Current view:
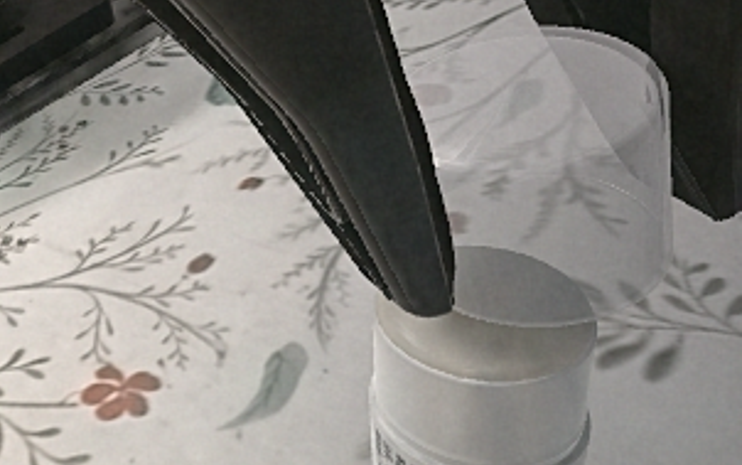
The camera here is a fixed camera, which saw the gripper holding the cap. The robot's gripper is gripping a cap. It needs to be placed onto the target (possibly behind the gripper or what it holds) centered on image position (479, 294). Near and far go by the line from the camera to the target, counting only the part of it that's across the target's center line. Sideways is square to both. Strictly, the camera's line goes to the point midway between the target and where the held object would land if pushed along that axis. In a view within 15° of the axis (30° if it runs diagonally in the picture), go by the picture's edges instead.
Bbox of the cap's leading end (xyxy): [399, 170, 672, 327]
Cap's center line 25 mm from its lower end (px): [506, 96]
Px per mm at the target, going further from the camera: 5.6
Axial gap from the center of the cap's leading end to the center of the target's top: 6.7 mm
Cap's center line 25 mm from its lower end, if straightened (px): [539, 83]
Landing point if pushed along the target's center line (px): [521, 280]
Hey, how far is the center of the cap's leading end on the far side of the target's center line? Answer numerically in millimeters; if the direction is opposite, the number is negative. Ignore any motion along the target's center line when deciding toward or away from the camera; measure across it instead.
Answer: 3.3
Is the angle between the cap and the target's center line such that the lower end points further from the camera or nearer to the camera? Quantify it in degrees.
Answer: Further, 5°
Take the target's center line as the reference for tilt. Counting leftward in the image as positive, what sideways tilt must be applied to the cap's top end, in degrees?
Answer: -6°
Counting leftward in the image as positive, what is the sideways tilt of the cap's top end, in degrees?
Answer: 6°
